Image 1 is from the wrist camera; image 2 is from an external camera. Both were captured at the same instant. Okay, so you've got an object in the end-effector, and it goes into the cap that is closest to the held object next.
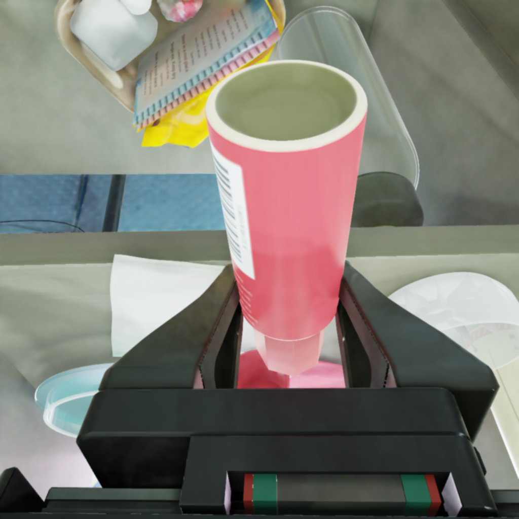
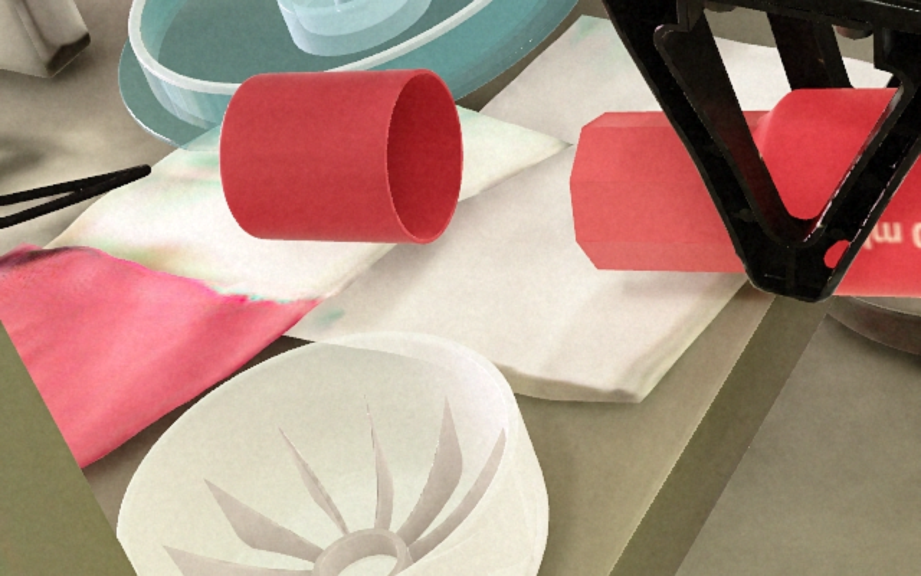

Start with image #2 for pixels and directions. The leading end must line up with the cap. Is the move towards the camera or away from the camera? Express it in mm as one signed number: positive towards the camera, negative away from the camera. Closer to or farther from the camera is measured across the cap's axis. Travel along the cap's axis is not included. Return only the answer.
-17.2
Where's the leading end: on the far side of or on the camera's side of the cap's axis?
Camera's side
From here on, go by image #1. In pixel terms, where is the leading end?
(289, 345)
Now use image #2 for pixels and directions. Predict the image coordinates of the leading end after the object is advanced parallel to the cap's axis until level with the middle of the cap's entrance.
(384, 189)
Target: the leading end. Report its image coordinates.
(601, 190)
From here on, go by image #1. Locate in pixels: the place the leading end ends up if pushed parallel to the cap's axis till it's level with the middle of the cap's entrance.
(291, 386)
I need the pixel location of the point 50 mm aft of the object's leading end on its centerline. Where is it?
(288, 275)
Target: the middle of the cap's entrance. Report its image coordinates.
(256, 379)
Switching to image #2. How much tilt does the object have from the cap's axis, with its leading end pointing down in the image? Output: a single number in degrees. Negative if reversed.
0
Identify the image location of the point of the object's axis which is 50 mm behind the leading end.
(869, 192)
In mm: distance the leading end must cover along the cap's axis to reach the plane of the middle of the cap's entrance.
44.1 mm
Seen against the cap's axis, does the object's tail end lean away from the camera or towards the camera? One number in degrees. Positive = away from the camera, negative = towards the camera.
-1
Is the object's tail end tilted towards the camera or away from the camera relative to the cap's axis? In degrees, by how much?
Towards, 1°
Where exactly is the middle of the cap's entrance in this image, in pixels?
(425, 156)
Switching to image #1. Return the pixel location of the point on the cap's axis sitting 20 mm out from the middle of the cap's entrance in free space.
(253, 362)
